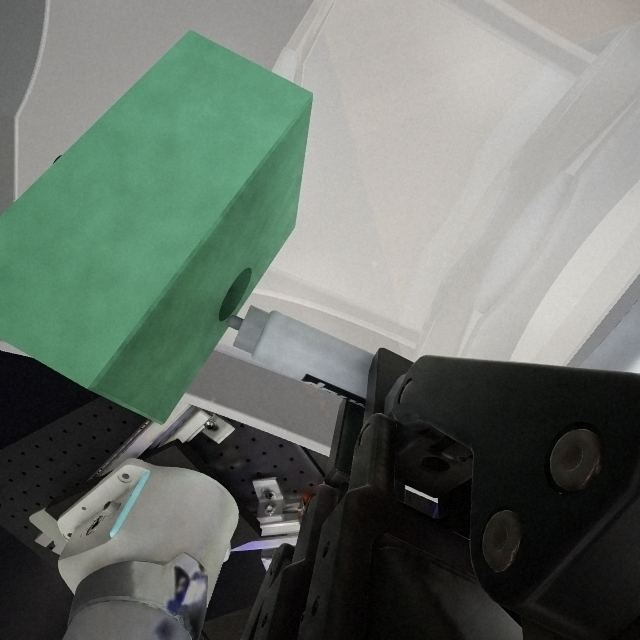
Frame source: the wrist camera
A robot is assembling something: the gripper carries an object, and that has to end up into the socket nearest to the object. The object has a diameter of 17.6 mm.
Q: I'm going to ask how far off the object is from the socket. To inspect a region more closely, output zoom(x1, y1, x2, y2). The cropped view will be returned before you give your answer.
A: zoom(110, 210, 360, 460)
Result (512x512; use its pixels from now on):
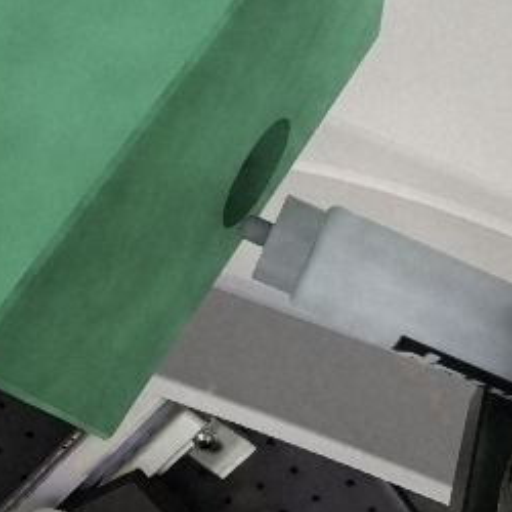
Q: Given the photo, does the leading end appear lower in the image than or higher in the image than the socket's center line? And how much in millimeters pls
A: Lower, 8 mm
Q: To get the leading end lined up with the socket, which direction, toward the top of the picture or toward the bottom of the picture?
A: Up
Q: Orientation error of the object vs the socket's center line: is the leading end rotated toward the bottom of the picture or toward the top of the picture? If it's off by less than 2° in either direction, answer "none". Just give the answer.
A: Down
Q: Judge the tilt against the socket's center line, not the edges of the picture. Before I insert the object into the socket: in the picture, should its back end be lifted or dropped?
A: Dropped
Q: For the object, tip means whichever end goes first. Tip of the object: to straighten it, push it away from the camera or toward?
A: Away
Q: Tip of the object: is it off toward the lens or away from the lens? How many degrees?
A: Toward the lens, 10.6°
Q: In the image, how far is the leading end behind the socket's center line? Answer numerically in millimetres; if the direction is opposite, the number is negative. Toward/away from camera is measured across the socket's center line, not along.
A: -8
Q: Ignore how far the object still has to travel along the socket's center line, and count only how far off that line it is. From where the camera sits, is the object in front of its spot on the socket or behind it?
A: in front
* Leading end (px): (239, 223)
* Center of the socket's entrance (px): (257, 173)
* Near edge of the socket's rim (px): (243, 163)
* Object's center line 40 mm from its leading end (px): (471, 324)
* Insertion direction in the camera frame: [-0.88, -0.48, 0.05]
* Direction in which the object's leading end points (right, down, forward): [-0.90, -0.41, -0.14]
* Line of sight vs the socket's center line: 75.5°
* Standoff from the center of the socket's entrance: 4 mm
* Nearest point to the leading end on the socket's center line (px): (276, 183)
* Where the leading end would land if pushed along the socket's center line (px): (219, 212)
